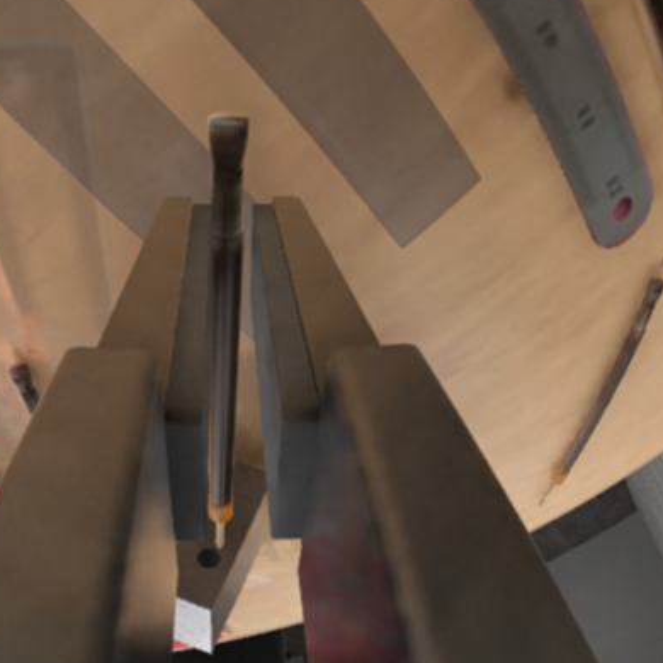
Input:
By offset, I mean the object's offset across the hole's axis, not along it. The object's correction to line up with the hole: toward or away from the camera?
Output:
Toward
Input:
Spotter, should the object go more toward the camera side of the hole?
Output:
Yes
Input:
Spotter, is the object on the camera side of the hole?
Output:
No
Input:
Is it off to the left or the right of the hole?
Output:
right
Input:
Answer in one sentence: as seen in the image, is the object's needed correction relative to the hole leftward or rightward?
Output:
Its needed correction is leftward.
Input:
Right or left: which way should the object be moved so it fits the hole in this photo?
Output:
left
